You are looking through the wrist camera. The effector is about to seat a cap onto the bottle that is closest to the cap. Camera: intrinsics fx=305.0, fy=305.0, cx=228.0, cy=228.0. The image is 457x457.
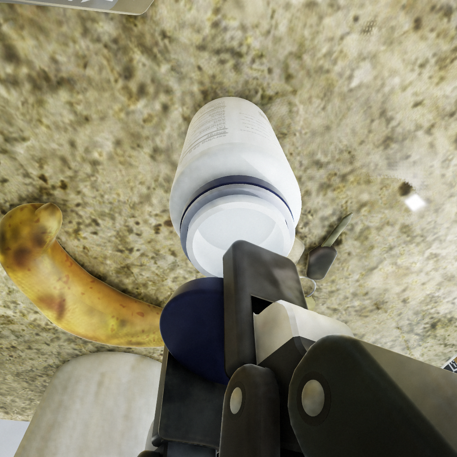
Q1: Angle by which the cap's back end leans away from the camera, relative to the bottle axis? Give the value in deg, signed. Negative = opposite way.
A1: -6
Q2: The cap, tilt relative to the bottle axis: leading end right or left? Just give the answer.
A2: Right
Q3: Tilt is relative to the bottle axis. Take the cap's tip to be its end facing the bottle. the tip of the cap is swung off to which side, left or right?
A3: right
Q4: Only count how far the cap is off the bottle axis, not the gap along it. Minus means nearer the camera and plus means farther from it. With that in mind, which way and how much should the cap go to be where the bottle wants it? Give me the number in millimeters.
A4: -18.2 mm
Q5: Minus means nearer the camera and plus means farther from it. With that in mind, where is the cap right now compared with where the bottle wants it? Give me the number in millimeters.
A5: +18.2 mm
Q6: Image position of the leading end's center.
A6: (225, 327)
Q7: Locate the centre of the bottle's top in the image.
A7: (238, 247)
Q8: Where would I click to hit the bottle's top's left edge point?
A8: (185, 249)
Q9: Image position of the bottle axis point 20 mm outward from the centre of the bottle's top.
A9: (242, 294)
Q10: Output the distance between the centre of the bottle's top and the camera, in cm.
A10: 9.7 cm
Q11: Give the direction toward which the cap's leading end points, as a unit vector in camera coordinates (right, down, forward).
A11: [0.25, -0.47, 0.85]
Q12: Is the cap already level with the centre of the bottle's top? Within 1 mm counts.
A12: No
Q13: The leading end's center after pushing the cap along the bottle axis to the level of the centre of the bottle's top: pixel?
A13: (224, 288)
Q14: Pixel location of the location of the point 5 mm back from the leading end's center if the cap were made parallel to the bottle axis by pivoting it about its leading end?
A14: (225, 341)
